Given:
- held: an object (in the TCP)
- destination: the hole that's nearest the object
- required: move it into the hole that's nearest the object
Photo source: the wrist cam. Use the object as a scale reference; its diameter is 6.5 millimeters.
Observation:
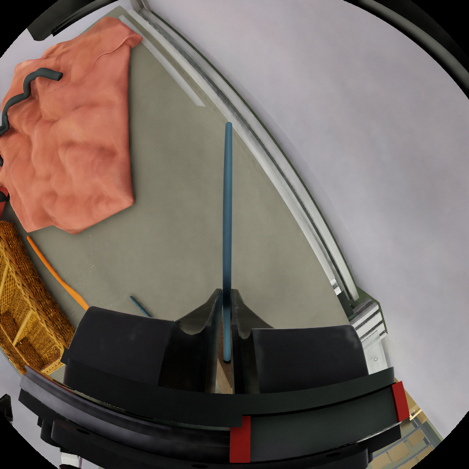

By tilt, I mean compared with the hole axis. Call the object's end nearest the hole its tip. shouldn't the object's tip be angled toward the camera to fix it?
yes
